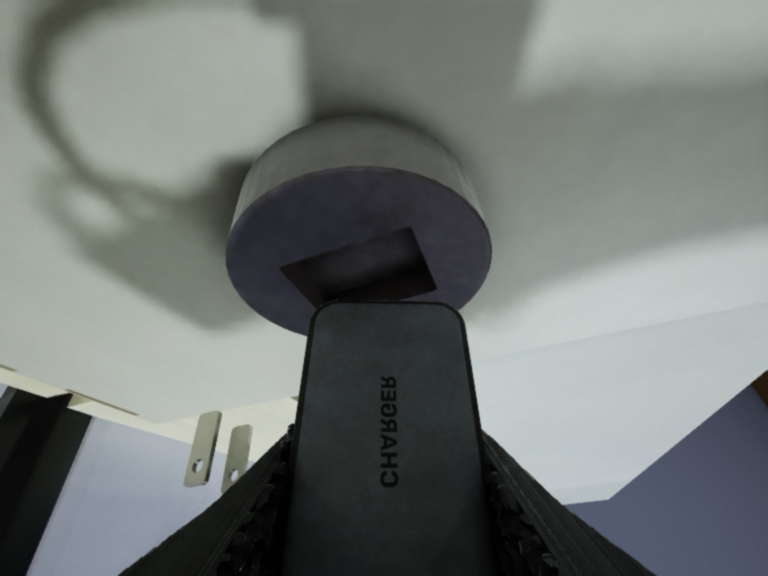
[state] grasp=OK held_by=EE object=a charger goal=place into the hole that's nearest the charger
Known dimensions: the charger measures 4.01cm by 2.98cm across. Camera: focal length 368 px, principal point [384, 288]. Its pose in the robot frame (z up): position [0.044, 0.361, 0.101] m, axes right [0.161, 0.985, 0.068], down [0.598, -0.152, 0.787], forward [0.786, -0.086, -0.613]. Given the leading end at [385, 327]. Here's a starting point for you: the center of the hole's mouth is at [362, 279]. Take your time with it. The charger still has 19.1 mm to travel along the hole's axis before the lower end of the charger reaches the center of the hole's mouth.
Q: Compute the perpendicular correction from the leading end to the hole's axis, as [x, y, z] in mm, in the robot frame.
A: [-0.9, -6.3, 0.0]
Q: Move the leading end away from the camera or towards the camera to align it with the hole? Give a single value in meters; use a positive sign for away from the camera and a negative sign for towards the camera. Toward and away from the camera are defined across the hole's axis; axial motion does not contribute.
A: 0.000
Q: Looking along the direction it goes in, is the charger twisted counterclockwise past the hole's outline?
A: No.
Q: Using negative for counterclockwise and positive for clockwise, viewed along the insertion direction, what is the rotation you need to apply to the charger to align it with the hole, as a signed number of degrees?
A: -22°
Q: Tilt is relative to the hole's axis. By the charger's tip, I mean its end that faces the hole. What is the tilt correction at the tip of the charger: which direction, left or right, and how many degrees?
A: Left, 4°
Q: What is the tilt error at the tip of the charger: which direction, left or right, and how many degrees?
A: Right, 4°
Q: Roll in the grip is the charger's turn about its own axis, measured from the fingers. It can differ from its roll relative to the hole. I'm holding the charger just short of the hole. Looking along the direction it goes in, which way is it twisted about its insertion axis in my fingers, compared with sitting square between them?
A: Clockwise
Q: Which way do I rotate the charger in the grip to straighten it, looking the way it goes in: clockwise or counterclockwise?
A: counterclockwise
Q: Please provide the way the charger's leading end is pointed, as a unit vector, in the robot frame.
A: [0.00, 0.07, -1.00]
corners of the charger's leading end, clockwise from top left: [324, 297], [450, 299], [435, 351], [333, 350]
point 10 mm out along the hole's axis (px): [363, 304]
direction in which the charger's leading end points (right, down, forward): [0.00, -0.79, 0.61]
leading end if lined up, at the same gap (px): [364, 329]
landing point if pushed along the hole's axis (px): [381, 278]
